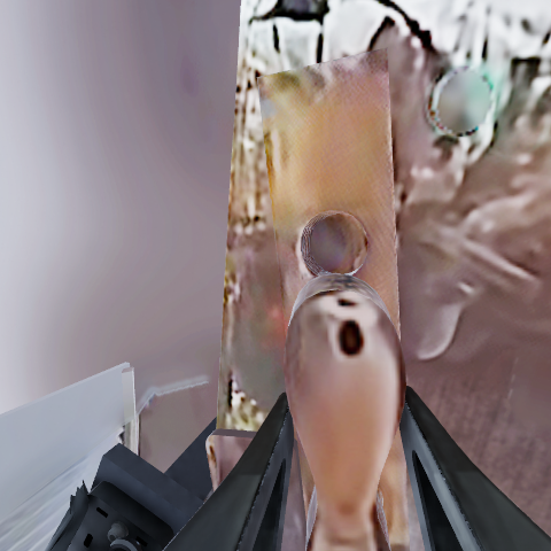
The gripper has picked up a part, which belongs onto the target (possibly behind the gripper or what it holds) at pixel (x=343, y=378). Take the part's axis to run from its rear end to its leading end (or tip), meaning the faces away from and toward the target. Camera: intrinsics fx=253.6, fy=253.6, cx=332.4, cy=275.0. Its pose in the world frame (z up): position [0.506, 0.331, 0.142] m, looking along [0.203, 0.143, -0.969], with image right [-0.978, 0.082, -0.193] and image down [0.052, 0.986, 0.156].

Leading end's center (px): (340, 418)
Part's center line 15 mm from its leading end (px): (340, 448)
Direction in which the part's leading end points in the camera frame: [0.03, -0.15, 0.99]
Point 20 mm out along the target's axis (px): (337, 403)
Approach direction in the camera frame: [0.19, -0.16, 0.97]
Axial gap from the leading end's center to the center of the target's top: 29 mm
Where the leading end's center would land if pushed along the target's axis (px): (349, 379)

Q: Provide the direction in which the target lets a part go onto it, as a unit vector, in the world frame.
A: [0.00, 0.00, -1.00]

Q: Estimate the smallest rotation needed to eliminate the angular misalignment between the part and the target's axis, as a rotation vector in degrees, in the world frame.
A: [0, 10, 0]

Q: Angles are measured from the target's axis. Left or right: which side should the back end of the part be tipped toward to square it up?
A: Left

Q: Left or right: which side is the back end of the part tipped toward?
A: Right

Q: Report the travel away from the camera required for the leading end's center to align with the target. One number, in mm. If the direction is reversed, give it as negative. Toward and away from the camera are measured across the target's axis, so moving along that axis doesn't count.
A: +1

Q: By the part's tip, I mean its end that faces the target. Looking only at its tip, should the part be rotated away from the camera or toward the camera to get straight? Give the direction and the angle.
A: Toward the camera, 3°

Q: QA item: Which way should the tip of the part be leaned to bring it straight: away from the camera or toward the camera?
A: The tip should be leaned 3° toward the camera.

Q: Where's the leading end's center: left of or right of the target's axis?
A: Right

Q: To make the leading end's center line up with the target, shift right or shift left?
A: Left

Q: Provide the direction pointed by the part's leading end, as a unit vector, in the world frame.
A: [0.17, 0.00, -0.99]

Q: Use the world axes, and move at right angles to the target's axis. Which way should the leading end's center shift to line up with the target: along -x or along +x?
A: +x
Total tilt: 10°
